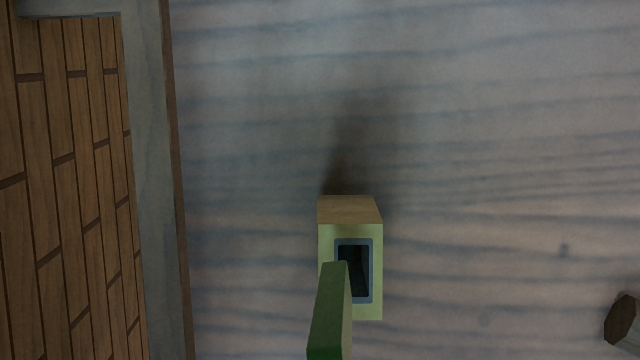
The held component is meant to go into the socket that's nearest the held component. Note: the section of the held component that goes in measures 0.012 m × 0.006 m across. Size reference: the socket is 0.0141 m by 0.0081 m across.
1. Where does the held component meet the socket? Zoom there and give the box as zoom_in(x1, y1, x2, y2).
zoom_in(250, 210, 390, 350)
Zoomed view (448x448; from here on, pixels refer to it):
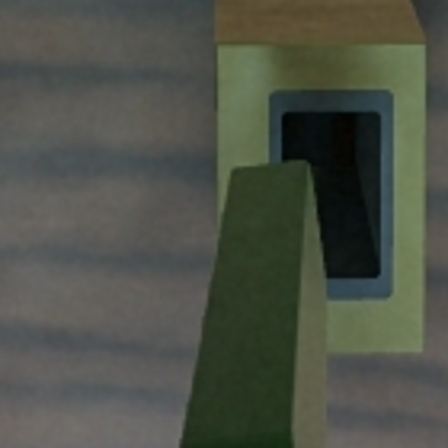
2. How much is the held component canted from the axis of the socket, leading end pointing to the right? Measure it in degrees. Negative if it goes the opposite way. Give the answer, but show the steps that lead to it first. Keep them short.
Leading end at [280, 231]
30 mm back along its center line: [268, 359]
If it were straight, that would be at [292, 369]
The difference has a component of 23.1 px to the left
At about 15.56 px/mm, that's 23.1 / 15.56 = 1.5 mm
Its rear end leans asin(1.5 / 30) = 3° that way, so its leading end points to the right
Final answer: 3
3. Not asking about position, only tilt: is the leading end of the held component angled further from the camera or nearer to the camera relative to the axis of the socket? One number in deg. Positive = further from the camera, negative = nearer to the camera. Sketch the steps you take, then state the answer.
If it were straight, the held component would be seen about 17° from end-on
It's seen about 16° from end-on
Its rear end leans 17 - 16 = 1° nearer to the camera, so its leading end points further from the camera
Final answer: 1
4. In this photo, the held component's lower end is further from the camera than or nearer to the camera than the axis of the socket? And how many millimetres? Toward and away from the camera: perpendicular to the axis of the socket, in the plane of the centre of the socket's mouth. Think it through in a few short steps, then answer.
Leading end at [280, 231], socket at [331, 195]
Gap along the axis ≈ 11.0 mm
Pushed straight in, it lands at [276, 191]
Its miss has a component of 11.1 px nearer to the camera
Scale that way ≈ 11.95 px/mm
Offset = 11.1 / 11.95 = 0.9 mm
Final answer: Nearer, 0.9 mm
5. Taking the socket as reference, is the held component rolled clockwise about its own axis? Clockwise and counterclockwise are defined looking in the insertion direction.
No
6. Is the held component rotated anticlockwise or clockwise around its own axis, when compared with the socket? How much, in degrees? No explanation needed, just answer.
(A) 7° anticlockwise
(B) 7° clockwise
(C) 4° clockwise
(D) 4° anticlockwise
A
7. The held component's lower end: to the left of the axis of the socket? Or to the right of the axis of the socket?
Left
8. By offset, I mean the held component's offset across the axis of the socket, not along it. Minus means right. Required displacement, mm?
-4.4 mm
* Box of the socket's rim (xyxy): [281, 110, 381, 279]
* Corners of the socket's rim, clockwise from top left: [281, 111], [381, 110], [380, 278], [281, 279]
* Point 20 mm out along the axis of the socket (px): [344, 272]
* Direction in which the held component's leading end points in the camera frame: [0.05, -0.14, 0.99]
